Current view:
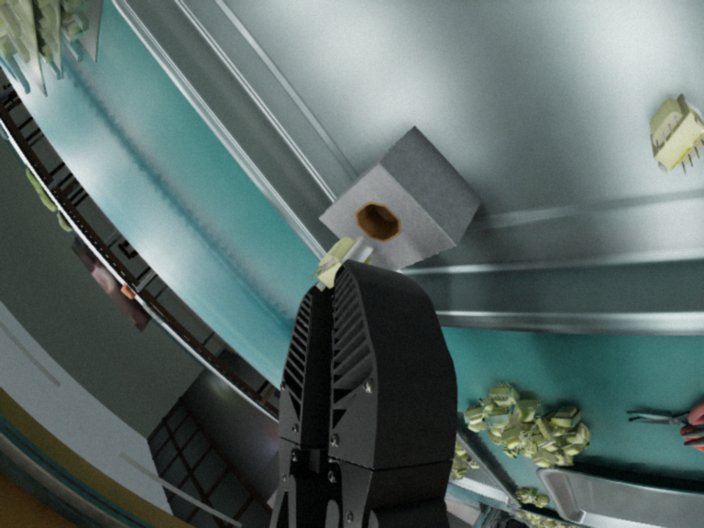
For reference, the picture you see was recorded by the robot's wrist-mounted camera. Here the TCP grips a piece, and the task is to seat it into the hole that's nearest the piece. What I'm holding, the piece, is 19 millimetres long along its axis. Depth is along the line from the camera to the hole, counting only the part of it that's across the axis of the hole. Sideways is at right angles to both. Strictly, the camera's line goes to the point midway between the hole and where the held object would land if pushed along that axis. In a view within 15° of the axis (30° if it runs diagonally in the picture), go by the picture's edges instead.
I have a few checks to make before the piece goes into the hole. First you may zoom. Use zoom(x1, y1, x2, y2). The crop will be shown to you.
zoom(290, 190, 420, 320)
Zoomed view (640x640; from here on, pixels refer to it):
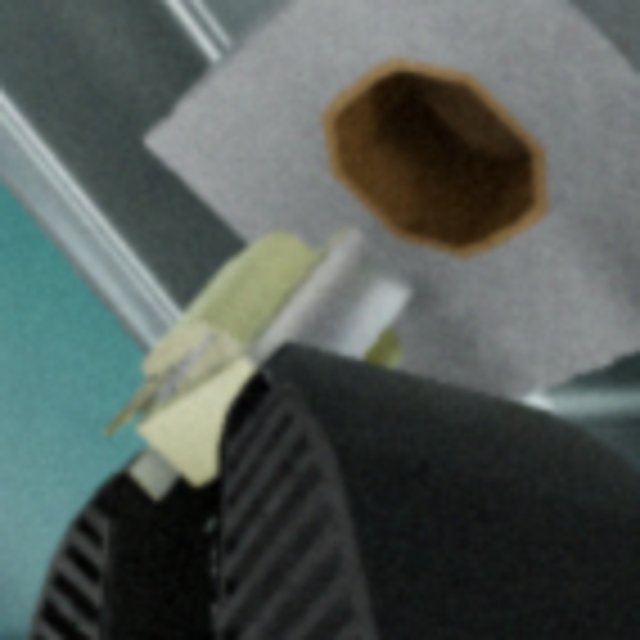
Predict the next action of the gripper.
Tilt the piece's back end 5 degrees further from the camera, pivoting on its leading end. Move the piece 1.6 mm nearer to the camera. Then push it straight in.
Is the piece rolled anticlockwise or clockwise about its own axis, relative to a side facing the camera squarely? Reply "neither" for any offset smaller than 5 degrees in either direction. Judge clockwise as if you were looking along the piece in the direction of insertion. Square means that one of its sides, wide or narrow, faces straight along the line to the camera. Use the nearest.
Clockwise
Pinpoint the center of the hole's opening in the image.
(432, 162)
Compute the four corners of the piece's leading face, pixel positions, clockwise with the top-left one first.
(236, 302), (353, 220), (419, 287), (297, 362)
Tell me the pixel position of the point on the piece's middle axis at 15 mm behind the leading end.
(214, 432)
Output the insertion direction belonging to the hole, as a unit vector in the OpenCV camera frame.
[0.55, -0.69, 0.48]
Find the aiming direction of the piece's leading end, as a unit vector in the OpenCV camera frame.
[0.51, -0.66, 0.55]
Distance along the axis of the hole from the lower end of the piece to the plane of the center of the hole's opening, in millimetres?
14.6 mm
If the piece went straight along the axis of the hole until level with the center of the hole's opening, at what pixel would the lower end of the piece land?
(424, 170)
